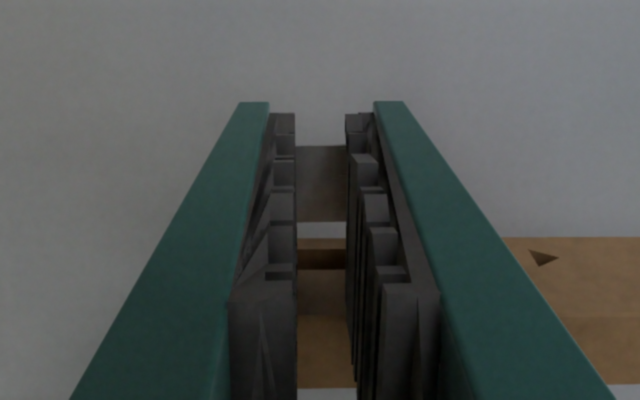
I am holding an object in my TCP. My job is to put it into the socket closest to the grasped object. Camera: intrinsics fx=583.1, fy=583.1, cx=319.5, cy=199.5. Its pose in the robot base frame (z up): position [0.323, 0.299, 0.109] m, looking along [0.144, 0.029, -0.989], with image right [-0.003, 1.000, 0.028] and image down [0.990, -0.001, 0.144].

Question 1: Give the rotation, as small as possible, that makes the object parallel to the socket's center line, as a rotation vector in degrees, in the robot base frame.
[0, -9, -1]

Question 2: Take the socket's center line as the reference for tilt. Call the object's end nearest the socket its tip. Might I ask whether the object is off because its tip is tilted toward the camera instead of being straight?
No

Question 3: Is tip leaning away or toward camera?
away

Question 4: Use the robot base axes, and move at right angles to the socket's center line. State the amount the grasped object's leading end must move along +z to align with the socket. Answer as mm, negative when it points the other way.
+2.1

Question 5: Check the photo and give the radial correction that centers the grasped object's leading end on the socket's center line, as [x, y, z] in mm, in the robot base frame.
[0.8, 0.1, 2.1]

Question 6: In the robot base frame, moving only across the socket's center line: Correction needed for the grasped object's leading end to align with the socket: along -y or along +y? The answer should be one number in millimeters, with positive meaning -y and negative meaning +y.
-0.1

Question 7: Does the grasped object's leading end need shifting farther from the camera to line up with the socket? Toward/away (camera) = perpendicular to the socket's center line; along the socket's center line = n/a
no

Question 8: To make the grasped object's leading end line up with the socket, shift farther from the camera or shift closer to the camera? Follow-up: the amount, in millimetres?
2.3 mm closer

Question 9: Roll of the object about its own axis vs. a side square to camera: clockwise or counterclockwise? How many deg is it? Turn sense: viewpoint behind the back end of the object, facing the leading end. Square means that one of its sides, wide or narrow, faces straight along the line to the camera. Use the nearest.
2° counterclockwise
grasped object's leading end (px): [317, 212]
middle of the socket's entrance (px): [318, 259]
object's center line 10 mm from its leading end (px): [318, 157]
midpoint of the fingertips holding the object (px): [321, 188]
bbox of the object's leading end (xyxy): [288, 202, 348, 222]
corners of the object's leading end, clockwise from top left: [289, 203], [345, 202], [348, 221], [288, 222]
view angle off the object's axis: 51°
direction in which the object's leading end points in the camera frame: [0.00, 0.79, 0.61]
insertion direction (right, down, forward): [-0.01, 0.88, 0.48]
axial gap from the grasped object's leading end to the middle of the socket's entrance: 7.1 mm
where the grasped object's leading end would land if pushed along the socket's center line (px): [317, 251]
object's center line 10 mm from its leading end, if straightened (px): [318, 152]
